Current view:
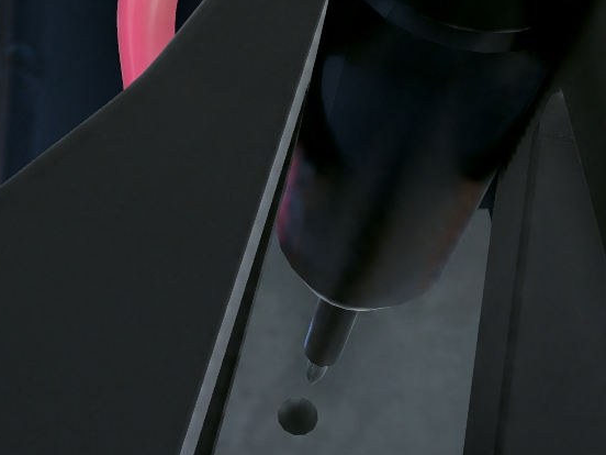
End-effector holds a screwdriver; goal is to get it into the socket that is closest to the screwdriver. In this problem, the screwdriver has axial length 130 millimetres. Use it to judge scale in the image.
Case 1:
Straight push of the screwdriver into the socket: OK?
Yes. It's lined up and straight, so slide it straight in.
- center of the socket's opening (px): [297, 415]
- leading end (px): [311, 381]
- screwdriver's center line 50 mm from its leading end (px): [390, 159]
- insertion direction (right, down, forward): [-0.22, 0.54, 0.81]
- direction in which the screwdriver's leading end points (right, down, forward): [-0.21, 0.56, 0.80]
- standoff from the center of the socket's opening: 12 mm
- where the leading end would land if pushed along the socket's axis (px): [298, 415]
